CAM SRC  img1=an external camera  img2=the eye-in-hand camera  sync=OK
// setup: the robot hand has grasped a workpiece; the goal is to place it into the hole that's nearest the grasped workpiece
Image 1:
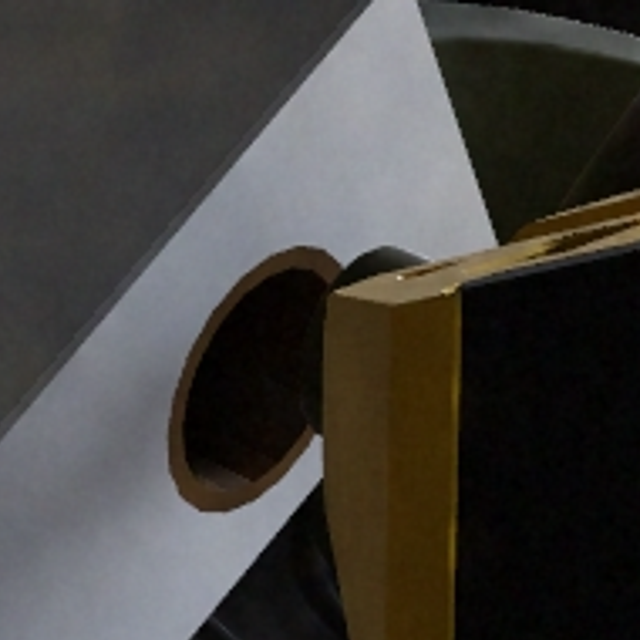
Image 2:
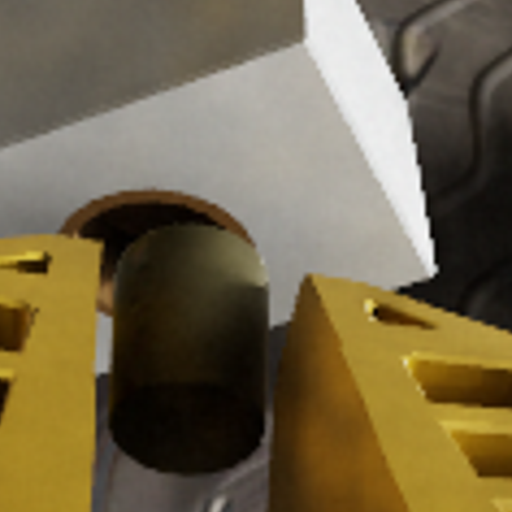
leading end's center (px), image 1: (360, 343)
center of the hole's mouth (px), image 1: (261, 380)
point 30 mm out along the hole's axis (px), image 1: (615, 555)
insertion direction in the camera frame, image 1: [-0.75, -0.42, 0.51]
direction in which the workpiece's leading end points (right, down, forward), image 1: [-0.75, -0.34, 0.56]
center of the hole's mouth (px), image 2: (155, 262)
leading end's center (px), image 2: (191, 279)
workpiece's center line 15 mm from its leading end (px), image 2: (187, 403)
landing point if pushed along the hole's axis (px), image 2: (193, 236)
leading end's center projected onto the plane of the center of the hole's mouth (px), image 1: (298, 313)
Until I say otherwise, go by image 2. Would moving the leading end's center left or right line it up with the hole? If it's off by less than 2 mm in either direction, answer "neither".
left
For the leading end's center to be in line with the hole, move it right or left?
left
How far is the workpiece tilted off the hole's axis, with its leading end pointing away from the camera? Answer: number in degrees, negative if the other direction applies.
5
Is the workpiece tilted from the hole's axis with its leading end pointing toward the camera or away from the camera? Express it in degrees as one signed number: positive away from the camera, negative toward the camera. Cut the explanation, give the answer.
5
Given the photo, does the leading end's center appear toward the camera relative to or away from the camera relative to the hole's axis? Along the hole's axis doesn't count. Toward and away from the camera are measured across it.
toward
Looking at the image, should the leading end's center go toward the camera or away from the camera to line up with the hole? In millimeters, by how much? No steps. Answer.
away, 3.9 mm
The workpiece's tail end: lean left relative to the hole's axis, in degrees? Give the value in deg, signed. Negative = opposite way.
0
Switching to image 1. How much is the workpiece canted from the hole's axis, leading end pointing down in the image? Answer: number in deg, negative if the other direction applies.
4
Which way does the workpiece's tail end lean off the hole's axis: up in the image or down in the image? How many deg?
up, 4 degrees
